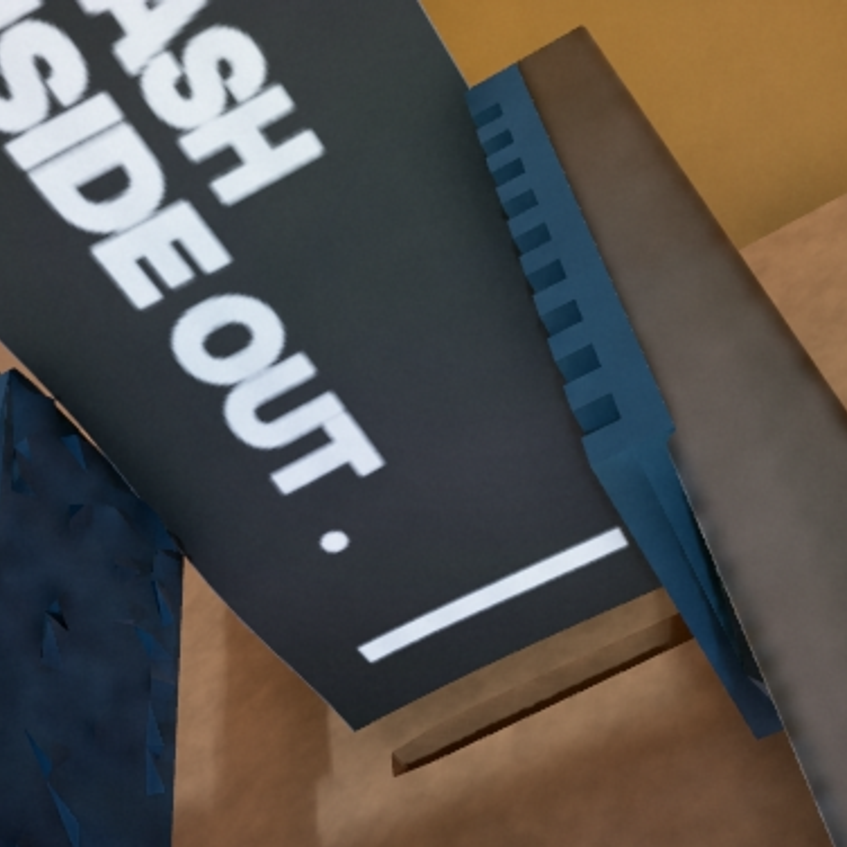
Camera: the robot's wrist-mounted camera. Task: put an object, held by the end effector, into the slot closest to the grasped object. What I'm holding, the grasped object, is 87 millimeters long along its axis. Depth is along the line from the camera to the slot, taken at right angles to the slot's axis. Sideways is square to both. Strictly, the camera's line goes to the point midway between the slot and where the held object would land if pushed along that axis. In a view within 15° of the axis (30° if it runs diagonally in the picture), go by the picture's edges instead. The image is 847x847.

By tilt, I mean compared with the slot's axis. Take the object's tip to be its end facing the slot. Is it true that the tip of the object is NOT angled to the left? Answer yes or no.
no
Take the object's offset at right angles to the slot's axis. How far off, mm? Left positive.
2 mm
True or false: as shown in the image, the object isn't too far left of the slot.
False
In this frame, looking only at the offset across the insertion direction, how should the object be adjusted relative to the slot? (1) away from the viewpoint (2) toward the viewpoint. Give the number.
1
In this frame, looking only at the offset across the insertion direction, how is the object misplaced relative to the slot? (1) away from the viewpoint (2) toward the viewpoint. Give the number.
2
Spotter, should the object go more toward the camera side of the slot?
No
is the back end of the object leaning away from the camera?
yes
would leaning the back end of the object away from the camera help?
no
